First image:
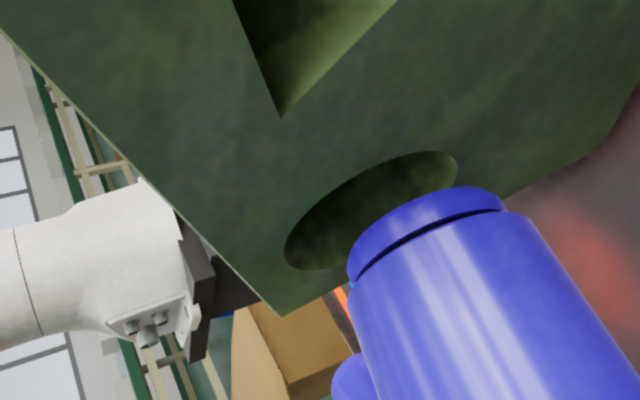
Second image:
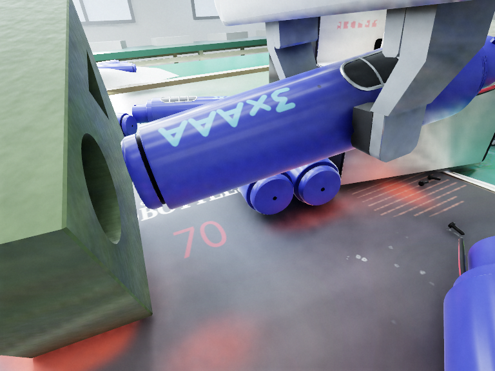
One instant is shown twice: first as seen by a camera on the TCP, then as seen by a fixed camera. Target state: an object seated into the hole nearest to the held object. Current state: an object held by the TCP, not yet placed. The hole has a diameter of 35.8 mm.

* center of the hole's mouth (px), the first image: (372, 216)
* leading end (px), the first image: (418, 229)
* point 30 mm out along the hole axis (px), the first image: (461, 364)
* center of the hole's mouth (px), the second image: (104, 189)
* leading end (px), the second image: (133, 176)
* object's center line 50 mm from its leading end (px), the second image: (259, 134)
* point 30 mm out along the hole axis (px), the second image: (195, 169)
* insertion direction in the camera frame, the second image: [-0.93, 0.23, -0.28]
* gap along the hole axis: 9 mm
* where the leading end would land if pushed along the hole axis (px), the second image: (107, 181)
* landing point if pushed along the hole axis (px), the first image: (392, 189)

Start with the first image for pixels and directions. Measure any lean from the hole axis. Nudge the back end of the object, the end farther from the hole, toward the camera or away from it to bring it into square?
Away from it

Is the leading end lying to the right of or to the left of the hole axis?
right

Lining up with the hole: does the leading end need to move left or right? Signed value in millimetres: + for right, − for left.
-6

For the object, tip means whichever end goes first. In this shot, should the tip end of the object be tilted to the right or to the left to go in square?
It should be tilted to the left.

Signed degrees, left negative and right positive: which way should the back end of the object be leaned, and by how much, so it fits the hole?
+5°

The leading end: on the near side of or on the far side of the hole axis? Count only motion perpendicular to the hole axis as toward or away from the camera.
near side

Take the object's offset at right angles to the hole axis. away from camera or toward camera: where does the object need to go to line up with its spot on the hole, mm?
away from camera, 6 mm

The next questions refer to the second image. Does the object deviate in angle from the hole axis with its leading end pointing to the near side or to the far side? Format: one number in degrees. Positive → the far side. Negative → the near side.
2

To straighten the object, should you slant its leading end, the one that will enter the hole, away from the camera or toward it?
toward
